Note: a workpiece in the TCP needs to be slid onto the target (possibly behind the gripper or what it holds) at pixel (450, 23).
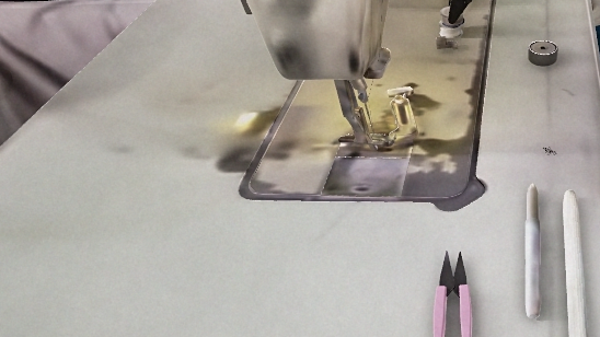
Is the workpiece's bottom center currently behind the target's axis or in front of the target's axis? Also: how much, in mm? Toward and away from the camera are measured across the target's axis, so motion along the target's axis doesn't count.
Unclear from this view: somewhere between 8.0 mm in front and 3.0 mm behind. I'd look again from closer, or from another side.
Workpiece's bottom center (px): (453, 21)
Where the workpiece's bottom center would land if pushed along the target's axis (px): (453, 23)
